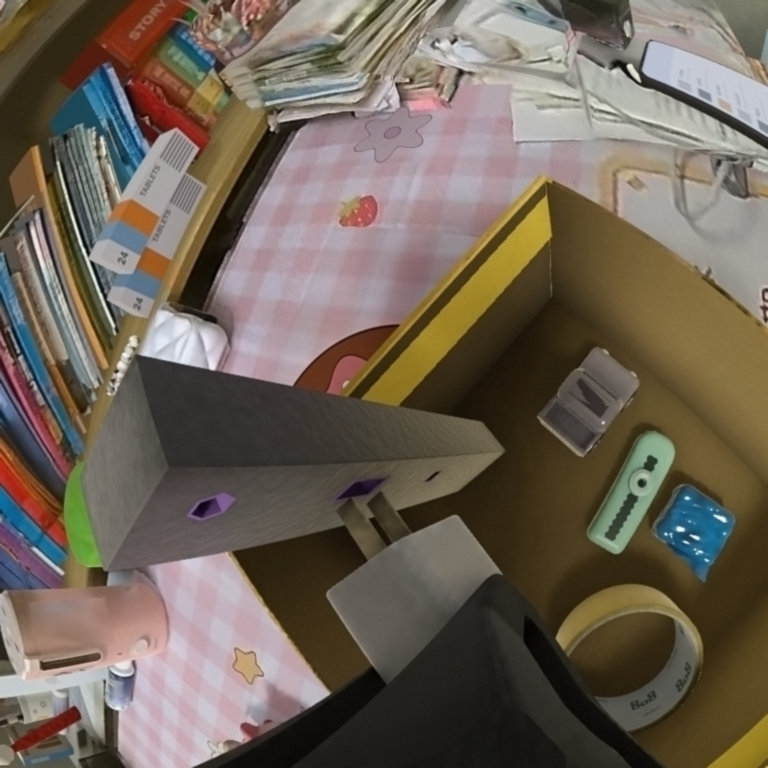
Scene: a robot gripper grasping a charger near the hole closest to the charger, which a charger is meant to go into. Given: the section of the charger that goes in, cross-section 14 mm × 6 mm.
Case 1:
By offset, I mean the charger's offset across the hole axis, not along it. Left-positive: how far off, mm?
2 mm
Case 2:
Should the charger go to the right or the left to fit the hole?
It should go to the right.
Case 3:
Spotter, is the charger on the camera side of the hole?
Yes
